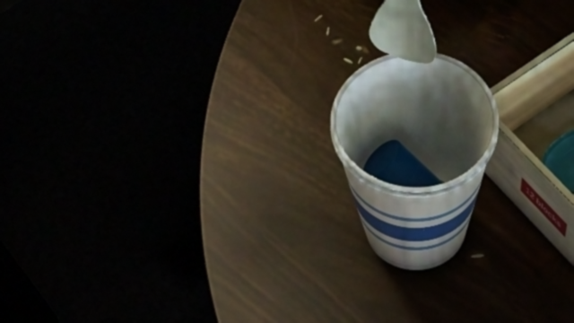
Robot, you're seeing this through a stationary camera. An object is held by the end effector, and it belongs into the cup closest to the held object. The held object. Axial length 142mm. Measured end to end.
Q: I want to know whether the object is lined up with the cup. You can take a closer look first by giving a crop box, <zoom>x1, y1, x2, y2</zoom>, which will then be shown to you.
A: <zoom>210, 3, 530, 323</zoom>
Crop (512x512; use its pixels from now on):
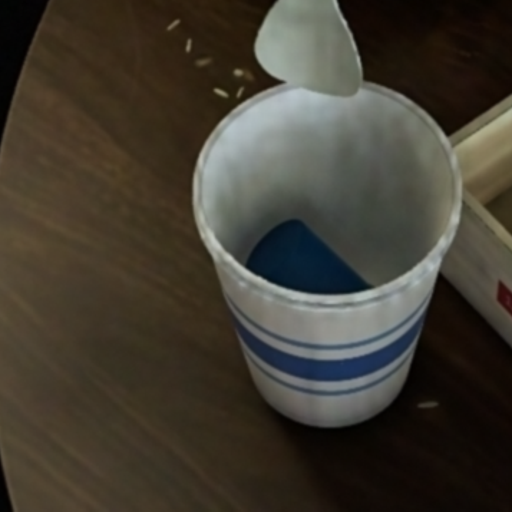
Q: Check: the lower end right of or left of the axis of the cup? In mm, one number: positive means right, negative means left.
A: -3
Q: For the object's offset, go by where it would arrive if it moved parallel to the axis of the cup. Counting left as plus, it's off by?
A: 3 mm
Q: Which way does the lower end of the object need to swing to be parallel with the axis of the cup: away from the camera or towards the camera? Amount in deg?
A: 0°
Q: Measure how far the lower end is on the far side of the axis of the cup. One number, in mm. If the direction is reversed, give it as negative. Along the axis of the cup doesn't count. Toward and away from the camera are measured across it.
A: -3
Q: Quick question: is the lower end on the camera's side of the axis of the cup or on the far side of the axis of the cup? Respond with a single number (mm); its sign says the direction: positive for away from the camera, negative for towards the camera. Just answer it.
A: -3
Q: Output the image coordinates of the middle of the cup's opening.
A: (326, 186)
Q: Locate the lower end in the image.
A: (314, 90)
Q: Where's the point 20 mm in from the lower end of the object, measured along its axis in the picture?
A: (313, 51)
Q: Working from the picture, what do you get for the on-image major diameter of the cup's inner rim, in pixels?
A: 253
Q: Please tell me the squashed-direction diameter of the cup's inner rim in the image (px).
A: 210
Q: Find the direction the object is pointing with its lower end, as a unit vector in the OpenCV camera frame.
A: [0.09, 0.52, 0.85]
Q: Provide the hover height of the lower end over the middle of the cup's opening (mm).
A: 59
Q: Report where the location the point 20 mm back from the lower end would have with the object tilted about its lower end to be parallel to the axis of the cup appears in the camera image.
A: (313, 51)
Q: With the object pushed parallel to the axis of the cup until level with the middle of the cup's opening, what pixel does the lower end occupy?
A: (317, 194)
